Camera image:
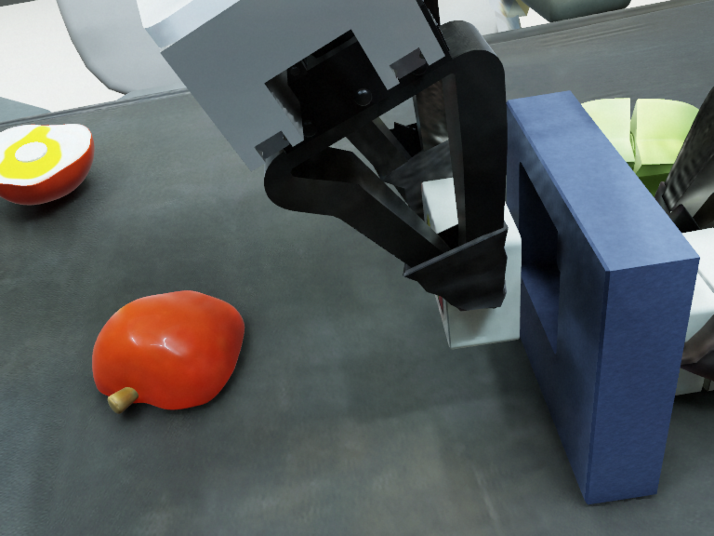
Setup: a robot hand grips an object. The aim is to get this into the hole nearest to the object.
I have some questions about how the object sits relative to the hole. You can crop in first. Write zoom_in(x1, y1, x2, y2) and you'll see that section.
zoom_in(294, 10, 714, 430)
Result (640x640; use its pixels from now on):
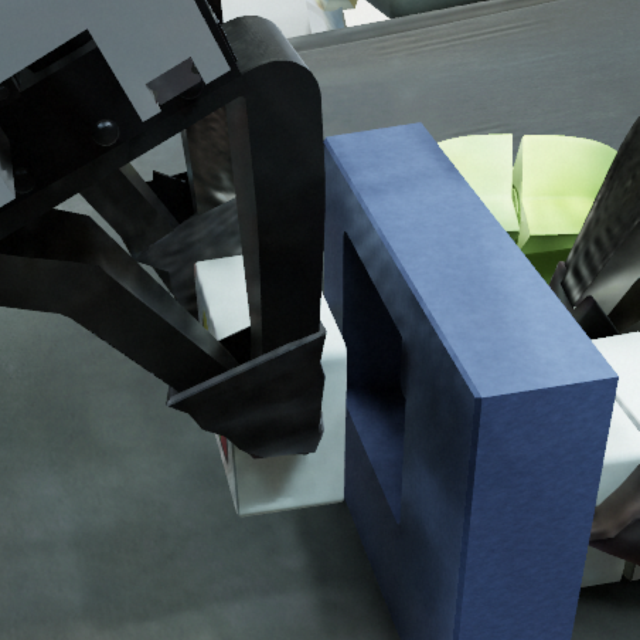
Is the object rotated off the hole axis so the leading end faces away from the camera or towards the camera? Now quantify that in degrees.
0 deg
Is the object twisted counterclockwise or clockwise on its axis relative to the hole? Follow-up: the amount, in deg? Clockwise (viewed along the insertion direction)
1 deg counterclockwise
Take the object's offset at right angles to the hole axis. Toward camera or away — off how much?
2.1 mm toward the camera.
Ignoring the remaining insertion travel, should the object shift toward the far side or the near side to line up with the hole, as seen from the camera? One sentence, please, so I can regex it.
It should shift toward the far side.
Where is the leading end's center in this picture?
(322, 372)
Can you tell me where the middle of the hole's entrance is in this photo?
(371, 375)
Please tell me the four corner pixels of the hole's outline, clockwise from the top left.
(343, 226), (408, 345), (399, 529), (342, 398)
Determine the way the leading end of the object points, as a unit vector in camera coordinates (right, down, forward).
[0.99, -0.14, 0.00]
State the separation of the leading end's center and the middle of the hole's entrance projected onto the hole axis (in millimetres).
9.9
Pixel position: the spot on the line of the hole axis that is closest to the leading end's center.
(321, 382)
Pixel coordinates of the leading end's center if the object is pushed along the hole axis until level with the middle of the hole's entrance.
(371, 364)
